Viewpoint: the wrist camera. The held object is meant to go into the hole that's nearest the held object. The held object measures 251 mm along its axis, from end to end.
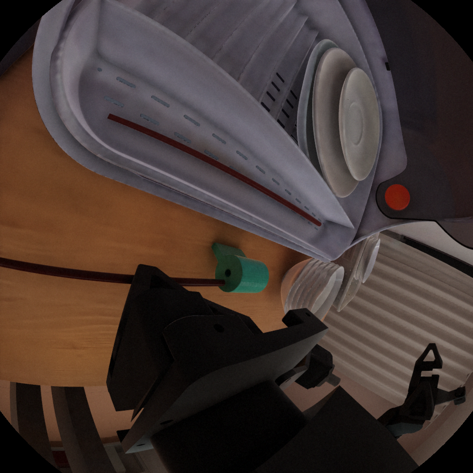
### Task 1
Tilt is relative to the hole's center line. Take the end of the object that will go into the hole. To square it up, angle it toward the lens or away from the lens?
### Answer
Toward the lens

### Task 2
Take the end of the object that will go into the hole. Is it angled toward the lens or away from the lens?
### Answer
Away from the lens

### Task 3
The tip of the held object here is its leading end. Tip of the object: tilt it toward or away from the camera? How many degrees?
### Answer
Toward, 4°

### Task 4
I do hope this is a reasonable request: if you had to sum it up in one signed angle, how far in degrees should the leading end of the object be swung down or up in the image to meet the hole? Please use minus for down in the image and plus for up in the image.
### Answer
-3°

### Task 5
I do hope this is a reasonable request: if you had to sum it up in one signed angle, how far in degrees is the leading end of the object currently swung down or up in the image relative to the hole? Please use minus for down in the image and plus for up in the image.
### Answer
+3°

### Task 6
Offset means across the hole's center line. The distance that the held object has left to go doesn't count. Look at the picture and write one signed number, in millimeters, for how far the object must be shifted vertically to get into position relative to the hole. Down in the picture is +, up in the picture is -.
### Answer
-9 mm
